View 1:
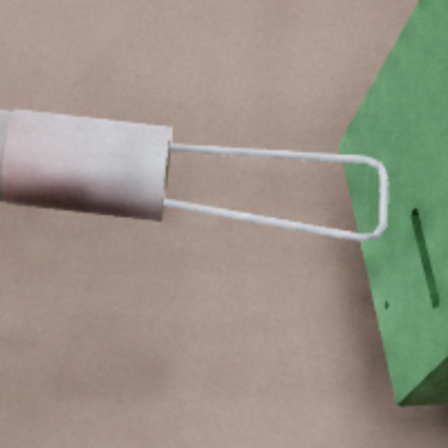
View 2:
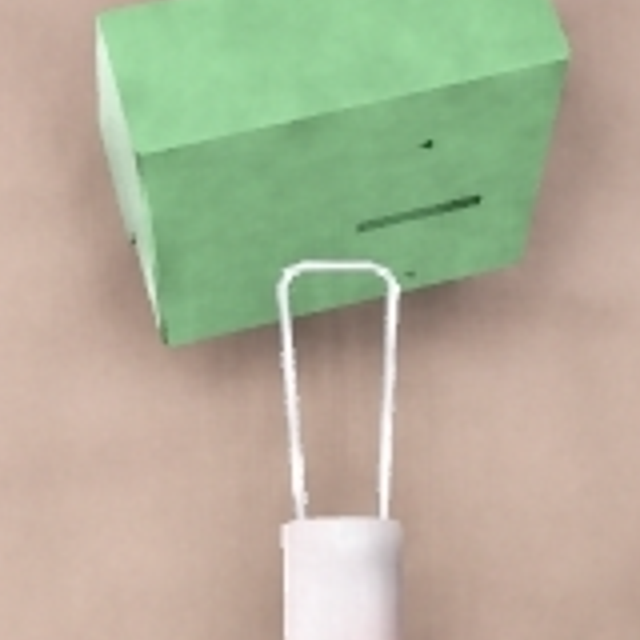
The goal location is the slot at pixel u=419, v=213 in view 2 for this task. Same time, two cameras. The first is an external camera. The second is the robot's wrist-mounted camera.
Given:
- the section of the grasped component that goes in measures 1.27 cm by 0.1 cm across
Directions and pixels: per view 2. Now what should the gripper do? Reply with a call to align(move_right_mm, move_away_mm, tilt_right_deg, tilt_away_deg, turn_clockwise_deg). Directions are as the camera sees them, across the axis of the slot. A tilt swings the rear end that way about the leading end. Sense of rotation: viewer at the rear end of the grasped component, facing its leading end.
align(9.7, -0.2, 15, -7, -1)
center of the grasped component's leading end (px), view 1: [387, 201]
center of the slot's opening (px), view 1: [424, 257]
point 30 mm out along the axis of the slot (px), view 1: [191, 264]
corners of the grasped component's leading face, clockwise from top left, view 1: [390, 162], [387, 237], [385, 240], [388, 166]
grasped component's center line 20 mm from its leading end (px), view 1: [233, 184]
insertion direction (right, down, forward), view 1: [0.96, -0.06, 0.27]
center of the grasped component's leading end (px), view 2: [337, 260]
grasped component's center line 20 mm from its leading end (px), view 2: [341, 445]
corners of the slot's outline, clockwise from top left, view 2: [356, 223], [482, 193], [481, 204], [355, 233]
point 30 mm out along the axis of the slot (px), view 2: [505, 467]
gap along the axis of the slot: 2.0 mm
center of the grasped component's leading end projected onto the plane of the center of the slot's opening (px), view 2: [331, 244]
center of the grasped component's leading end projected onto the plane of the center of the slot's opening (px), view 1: [402, 200]

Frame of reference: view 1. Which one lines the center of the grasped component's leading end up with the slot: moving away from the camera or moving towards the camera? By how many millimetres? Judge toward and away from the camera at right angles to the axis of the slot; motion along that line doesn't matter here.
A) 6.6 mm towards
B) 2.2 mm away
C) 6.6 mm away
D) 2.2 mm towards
A

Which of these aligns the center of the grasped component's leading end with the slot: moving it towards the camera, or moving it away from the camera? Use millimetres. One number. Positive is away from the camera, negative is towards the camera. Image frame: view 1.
-6.6

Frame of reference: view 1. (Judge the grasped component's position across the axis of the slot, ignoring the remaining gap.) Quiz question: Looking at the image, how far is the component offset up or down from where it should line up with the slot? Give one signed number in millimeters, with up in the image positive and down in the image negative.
+7.2 mm

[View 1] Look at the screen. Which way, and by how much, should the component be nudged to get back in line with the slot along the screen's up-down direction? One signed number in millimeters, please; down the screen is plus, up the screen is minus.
+7.2 mm

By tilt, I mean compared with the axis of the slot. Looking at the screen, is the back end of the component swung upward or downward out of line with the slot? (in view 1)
upward
